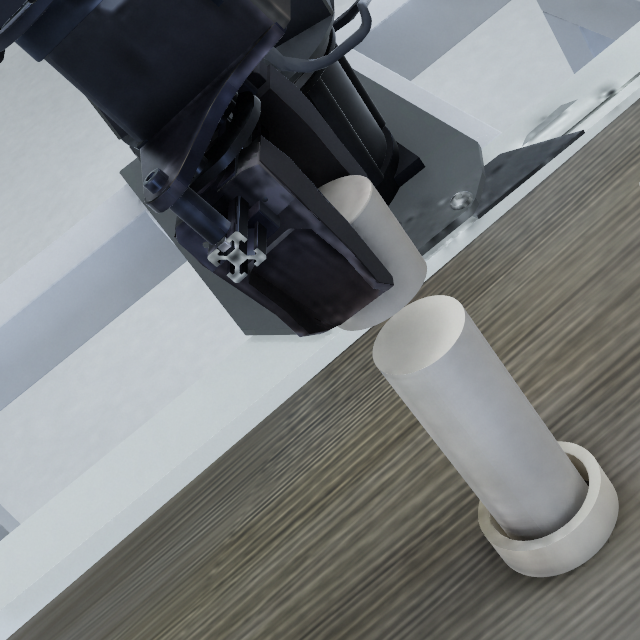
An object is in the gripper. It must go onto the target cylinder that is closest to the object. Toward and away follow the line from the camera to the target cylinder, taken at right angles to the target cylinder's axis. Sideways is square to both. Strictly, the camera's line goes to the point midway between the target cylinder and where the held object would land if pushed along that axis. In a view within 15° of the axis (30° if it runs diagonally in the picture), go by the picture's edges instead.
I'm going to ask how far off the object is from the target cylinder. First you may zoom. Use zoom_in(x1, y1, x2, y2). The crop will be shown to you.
zoom_in(310, 190, 520, 400)
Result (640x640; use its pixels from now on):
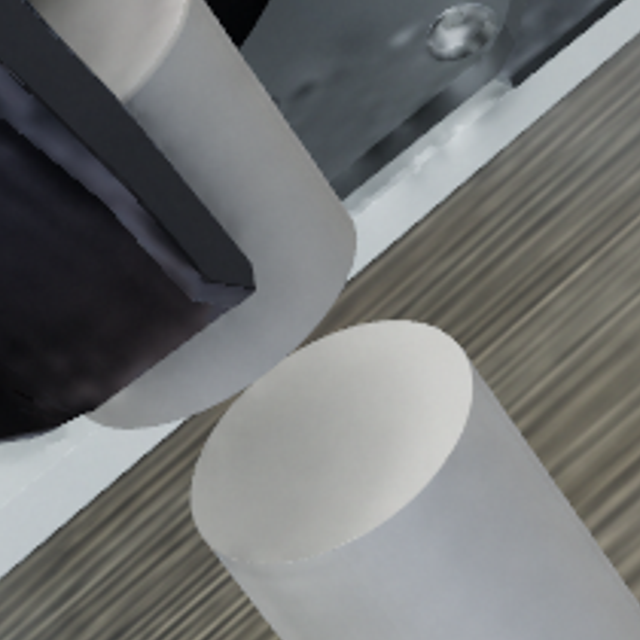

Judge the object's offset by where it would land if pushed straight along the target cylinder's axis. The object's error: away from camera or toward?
Away from the camera.

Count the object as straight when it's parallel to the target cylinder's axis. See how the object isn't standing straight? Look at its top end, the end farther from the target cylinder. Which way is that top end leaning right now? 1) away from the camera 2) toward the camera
1

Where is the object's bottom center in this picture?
[212, 309]

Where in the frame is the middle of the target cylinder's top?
[329, 439]

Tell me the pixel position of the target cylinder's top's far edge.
[274, 364]

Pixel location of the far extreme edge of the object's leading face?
[165, 245]

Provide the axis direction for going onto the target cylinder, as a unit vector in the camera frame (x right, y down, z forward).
[0.51, 0.66, 0.55]

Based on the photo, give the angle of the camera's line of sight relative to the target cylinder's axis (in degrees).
53.7

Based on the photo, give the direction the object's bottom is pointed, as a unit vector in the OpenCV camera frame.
[0.53, 0.70, 0.49]

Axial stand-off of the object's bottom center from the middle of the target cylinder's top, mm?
18 mm

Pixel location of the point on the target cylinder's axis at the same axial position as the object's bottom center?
[230, 303]

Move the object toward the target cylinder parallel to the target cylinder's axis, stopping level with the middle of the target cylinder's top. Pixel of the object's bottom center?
[311, 445]
